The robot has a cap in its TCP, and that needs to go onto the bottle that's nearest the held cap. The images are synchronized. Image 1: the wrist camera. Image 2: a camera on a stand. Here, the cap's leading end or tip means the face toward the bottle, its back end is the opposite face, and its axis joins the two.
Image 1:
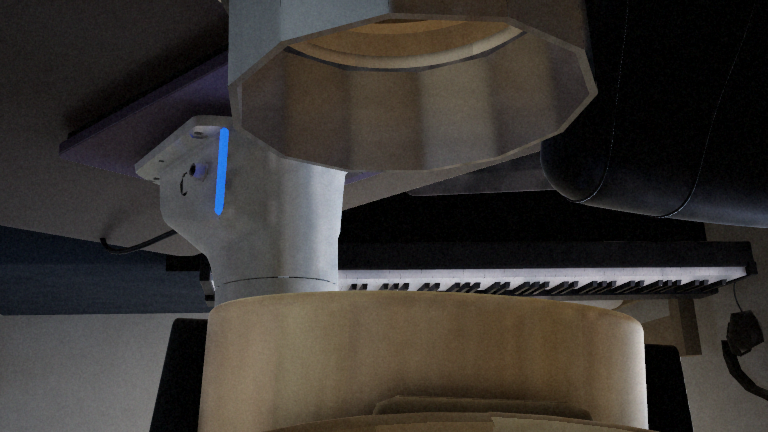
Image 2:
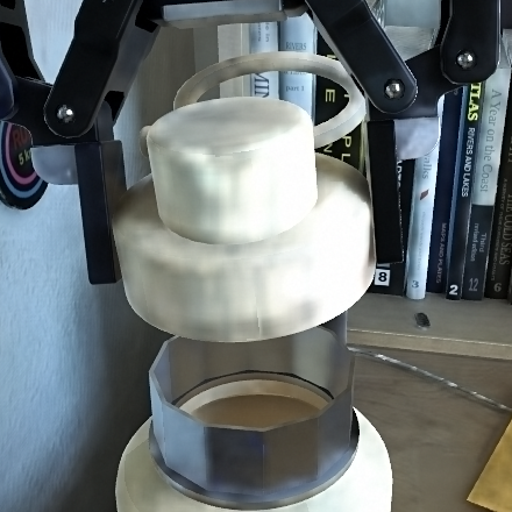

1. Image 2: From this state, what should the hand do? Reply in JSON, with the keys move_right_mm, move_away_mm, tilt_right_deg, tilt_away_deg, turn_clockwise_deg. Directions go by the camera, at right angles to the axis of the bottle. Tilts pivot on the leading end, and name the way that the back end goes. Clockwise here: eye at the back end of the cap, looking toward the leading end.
{"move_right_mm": 0.3, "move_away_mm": 5.8, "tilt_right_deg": 5, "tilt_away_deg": 2, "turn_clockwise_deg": 0}
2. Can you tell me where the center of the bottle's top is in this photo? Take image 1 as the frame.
[412, 110]
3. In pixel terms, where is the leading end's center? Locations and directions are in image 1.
[422, 321]
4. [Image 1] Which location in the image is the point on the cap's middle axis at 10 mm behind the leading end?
[420, 382]
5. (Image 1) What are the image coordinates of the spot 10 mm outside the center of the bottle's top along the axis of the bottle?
[415, 164]
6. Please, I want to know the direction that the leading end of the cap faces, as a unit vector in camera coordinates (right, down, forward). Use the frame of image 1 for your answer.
[0.04, -0.97, 0.25]
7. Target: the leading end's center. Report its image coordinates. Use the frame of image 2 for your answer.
[251, 271]
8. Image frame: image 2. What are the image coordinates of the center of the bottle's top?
[254, 364]
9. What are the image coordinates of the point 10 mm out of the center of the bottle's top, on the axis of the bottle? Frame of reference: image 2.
[254, 337]
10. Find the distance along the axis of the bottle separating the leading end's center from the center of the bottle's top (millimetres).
36
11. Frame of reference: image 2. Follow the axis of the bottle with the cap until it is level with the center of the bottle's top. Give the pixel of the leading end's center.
[253, 376]
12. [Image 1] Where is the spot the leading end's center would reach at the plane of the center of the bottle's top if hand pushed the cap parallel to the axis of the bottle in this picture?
[410, 123]
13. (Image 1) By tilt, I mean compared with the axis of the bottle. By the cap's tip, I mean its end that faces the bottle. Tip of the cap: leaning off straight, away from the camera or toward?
Toward
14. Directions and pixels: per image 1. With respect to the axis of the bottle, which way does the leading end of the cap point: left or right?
Right
